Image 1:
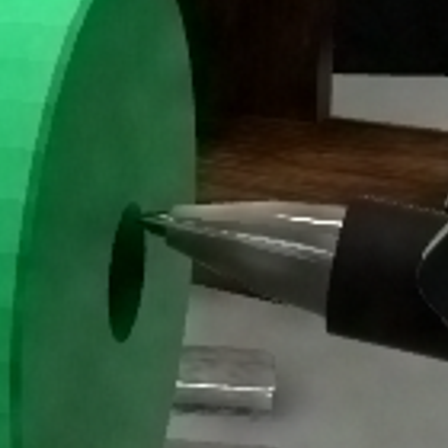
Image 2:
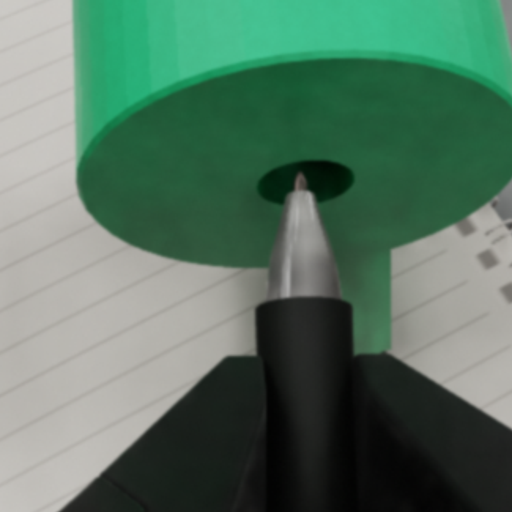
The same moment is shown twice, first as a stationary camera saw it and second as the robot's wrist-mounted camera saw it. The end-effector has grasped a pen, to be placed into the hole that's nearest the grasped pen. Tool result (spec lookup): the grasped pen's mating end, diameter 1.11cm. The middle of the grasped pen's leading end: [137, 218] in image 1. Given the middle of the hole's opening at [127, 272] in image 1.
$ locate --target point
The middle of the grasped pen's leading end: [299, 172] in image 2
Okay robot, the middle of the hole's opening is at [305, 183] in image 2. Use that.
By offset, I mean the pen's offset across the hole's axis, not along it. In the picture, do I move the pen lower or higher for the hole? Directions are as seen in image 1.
Move it lower in the picture.

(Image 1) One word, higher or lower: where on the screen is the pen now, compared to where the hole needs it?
higher

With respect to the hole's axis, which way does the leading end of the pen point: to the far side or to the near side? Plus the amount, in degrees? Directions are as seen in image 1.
2° to the far side

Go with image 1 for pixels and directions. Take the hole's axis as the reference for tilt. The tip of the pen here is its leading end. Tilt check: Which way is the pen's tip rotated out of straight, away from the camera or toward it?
The tip is rotated 2° away from the camera.

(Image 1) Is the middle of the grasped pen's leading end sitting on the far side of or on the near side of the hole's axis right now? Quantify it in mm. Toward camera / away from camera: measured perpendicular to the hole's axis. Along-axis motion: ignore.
2.9 mm to the near side
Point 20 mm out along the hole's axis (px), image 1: [373, 302]
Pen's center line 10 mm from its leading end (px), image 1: [255, 244]
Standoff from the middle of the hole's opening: 1.1 mm
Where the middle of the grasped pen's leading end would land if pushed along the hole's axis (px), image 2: [298, 164]
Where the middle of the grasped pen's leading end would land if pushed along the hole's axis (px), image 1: [124, 217]
